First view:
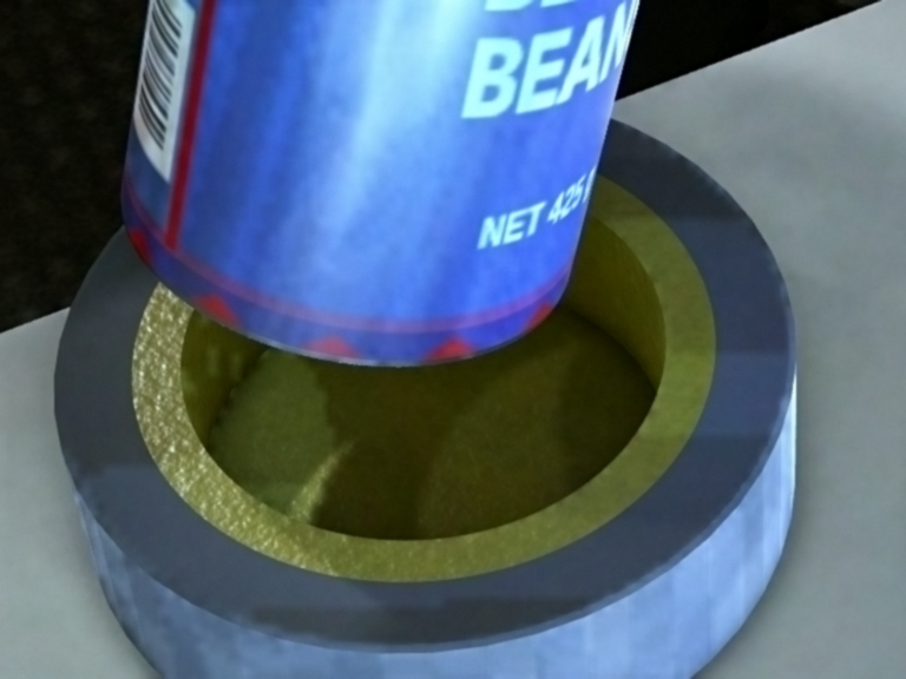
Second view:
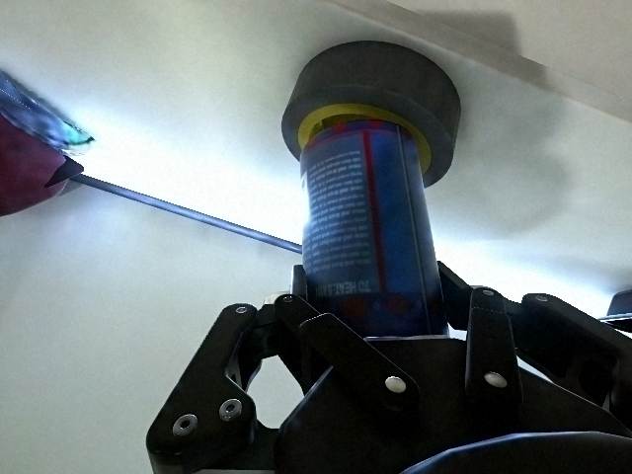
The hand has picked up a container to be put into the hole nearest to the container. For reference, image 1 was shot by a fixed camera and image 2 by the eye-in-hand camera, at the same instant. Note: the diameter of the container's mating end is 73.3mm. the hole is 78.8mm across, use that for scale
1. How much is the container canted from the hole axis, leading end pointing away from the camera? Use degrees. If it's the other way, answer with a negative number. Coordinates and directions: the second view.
2
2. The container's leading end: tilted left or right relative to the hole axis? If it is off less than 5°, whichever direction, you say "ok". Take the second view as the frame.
left
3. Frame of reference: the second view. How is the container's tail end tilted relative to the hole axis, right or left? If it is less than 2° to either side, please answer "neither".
right
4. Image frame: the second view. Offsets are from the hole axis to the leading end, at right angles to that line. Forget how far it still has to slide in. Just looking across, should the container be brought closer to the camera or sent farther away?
farther away
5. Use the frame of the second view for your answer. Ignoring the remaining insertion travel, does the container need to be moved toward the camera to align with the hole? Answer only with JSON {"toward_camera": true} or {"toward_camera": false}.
{"toward_camera": false}
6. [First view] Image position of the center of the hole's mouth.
(422, 346)
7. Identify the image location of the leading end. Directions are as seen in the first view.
(346, 230)
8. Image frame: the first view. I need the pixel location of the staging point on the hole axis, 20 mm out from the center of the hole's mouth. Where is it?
(411, 263)
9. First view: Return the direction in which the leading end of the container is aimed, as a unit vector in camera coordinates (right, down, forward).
[-0.18, 0.79, 0.58]
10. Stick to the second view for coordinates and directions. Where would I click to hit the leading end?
(356, 157)
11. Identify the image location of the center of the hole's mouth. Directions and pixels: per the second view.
(360, 154)
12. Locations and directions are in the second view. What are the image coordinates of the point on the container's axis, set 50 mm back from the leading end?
(363, 230)
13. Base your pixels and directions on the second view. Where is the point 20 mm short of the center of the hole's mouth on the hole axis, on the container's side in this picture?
(353, 178)
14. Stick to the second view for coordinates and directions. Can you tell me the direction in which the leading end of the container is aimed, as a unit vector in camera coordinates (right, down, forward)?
[-0.04, -0.95, 0.31]
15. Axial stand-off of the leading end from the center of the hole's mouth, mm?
14.6 mm
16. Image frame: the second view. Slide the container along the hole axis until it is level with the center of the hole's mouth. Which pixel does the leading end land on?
(362, 139)
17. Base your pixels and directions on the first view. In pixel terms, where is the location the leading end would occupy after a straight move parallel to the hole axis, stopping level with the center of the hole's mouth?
(355, 291)
